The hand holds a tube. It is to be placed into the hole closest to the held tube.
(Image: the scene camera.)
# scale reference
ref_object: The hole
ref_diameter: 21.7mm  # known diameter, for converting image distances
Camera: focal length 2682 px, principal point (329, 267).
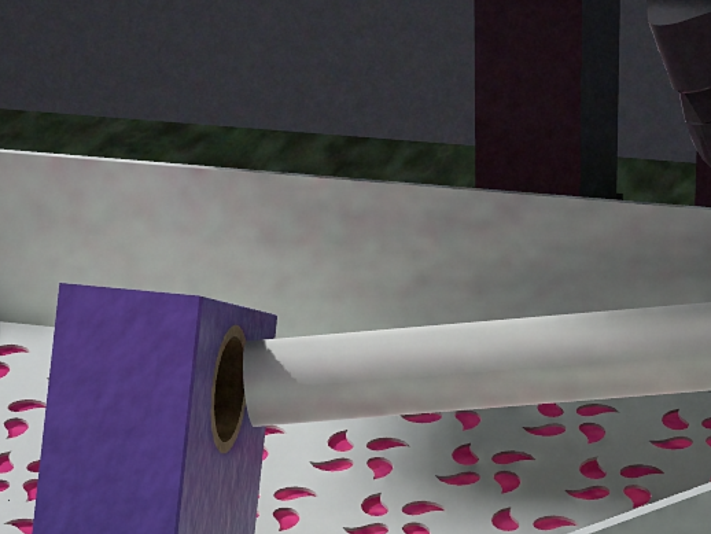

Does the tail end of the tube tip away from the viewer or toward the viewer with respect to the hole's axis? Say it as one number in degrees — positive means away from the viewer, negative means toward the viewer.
6.2
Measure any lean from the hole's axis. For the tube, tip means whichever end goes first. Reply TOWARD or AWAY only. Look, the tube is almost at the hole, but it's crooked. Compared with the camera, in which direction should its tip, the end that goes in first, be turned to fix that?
AWAY
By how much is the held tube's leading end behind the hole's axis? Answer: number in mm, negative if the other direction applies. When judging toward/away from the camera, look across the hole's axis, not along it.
-2.7
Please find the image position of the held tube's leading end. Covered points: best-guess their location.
(250, 383)
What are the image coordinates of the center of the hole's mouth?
(230, 389)
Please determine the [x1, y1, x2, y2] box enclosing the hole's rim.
[214, 336, 245, 442]
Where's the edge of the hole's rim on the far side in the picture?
(244, 390)
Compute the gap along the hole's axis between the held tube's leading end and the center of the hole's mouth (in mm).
5.0 mm
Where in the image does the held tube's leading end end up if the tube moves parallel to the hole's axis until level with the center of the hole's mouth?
(227, 381)
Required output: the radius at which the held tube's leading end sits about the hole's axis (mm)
3.1 mm
